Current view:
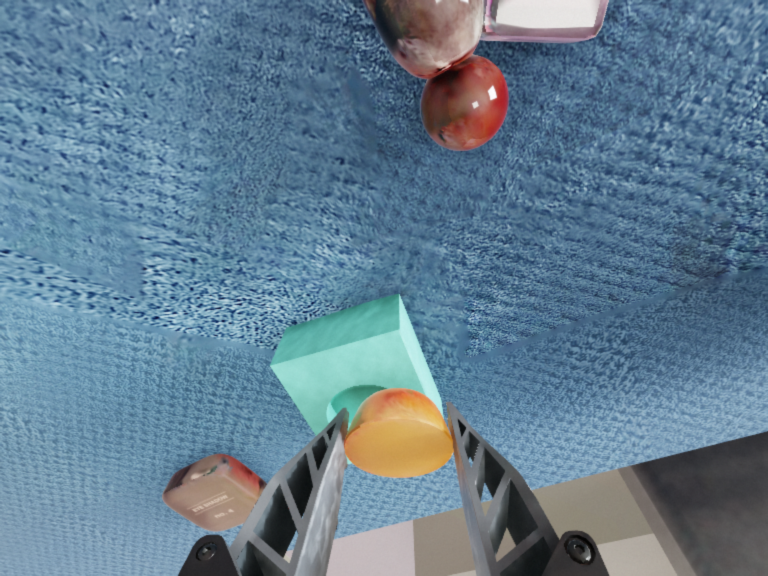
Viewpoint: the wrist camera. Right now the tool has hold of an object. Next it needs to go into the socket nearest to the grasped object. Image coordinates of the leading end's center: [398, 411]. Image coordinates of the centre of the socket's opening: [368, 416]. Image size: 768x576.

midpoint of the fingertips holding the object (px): [398, 419]
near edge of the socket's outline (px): [369, 384]
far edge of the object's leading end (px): [396, 433]
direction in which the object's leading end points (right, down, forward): [0.02, -0.60, 0.80]
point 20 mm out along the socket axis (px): [365, 455]
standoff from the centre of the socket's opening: 13.5 mm
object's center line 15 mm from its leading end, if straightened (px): [398, 443]
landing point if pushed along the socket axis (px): [397, 386]
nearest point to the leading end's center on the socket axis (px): [366, 441]
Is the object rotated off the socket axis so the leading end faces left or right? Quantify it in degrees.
0°
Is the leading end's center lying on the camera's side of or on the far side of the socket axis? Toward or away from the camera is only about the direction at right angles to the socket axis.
camera's side
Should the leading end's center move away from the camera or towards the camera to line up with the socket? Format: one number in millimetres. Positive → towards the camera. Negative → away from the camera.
-18.7
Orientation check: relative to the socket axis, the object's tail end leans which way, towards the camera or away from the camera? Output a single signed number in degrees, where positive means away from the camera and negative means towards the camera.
7
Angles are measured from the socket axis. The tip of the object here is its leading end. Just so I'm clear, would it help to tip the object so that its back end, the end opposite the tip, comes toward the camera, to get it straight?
Yes
